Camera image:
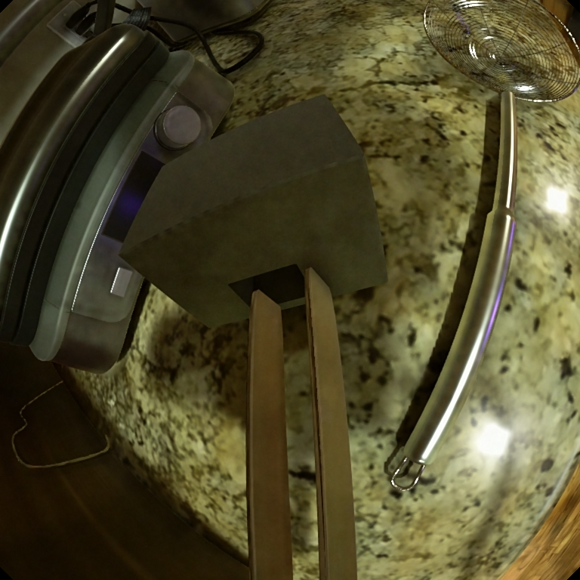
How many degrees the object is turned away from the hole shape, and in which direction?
11° counterclockwise

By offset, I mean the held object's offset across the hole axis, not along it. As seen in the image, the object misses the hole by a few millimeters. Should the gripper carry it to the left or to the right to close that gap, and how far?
To the left, 7.2 mm
